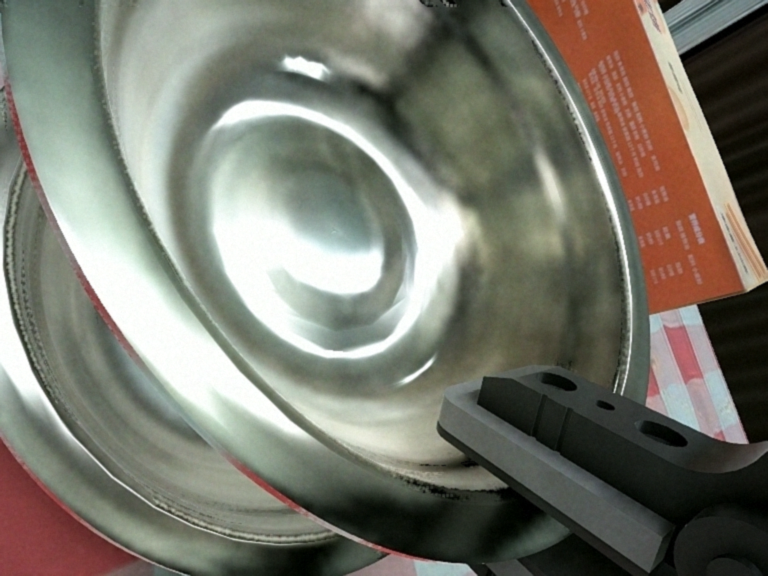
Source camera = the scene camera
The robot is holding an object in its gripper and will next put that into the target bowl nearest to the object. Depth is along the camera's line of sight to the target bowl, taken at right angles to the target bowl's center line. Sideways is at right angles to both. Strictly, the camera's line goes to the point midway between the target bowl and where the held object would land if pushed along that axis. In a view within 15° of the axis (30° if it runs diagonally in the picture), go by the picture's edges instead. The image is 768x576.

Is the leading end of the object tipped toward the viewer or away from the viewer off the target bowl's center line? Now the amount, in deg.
0 deg
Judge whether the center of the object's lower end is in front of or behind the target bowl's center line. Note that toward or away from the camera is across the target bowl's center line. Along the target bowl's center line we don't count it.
behind
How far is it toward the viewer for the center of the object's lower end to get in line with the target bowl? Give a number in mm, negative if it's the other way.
7
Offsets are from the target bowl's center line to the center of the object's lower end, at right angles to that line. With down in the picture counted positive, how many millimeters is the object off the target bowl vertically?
-6 mm
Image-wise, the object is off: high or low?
High
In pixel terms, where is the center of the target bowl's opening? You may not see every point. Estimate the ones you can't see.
(320, 266)
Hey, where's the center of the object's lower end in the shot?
(330, 232)
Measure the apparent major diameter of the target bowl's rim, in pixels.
535 px
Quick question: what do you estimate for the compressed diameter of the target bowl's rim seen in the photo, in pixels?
439 px
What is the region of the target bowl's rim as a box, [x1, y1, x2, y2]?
[11, 39, 485, 542]
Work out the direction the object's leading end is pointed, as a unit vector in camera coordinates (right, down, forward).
[-0.63, 0.29, 0.72]
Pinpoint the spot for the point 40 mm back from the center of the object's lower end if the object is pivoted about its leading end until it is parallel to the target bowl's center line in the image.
(449, 153)
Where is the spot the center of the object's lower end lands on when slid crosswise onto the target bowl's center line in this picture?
(325, 263)
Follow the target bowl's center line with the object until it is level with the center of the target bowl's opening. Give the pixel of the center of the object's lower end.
(325, 236)
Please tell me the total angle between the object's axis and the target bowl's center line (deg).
0 deg
